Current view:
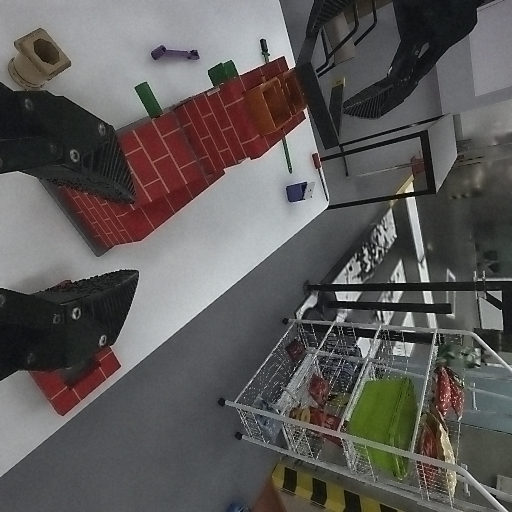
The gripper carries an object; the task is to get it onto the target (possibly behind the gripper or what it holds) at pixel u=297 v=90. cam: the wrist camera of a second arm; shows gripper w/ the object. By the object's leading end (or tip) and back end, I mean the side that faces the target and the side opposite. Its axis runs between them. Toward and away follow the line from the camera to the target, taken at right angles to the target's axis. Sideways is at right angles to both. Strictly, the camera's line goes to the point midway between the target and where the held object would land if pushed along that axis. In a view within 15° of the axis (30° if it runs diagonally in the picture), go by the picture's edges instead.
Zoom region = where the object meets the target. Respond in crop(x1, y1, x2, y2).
crop(230, 0, 470, 240)
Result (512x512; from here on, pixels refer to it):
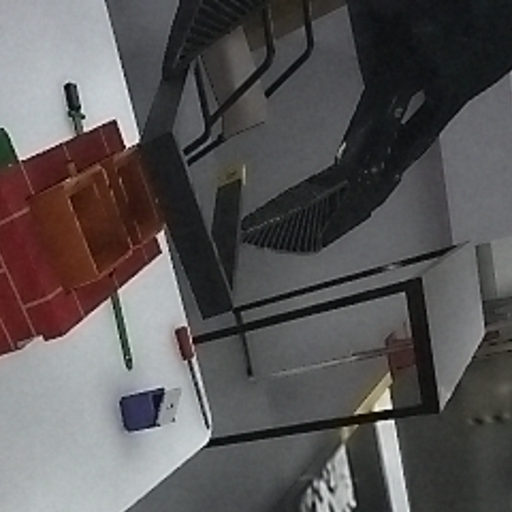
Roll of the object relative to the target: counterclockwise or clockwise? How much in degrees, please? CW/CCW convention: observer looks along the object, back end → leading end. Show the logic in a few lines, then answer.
Across its leading end, its midline runs from [159, 82] to [213, 239]
Matched to the target, that would run from [162, 78] to [212, 246]
So it's rolled about 13° counterclockwise
Final answer: 13° counterclockwise
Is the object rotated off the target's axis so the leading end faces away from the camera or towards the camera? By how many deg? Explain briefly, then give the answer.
If it were straight, the object would be seen about 68° from end-on
It's seen about 79° from end-on
Its back end leans 79 - 68 = 11° away from the camera, so its leading end points towards the camera
Final answer: 11° towards
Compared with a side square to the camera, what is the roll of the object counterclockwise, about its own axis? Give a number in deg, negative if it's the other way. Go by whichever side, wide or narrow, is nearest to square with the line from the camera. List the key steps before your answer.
Across its leading end, its midline runs from [159, 82] to [213, 239]
Square to the camera, that would run from [163, 78] to [211, 247]
So it's rolled about 17° counterclockwise
Final answer: 17
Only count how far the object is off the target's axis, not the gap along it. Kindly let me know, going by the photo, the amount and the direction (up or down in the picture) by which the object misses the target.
Up, 2.6 mm
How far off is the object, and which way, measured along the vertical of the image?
2.6 mm toward the top
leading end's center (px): [188, 166]
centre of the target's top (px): [144, 192]
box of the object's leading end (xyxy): [136, 35, 221, 320]
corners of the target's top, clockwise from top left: [110, 157], [145, 138], [173, 222], [142, 247]
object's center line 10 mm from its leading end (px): [208, 157]
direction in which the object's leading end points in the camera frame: [-0.87, 0.17, 0.47]
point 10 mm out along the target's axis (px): [161, 184]
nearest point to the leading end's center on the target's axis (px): [190, 171]
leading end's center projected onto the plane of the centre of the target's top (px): [141, 187]
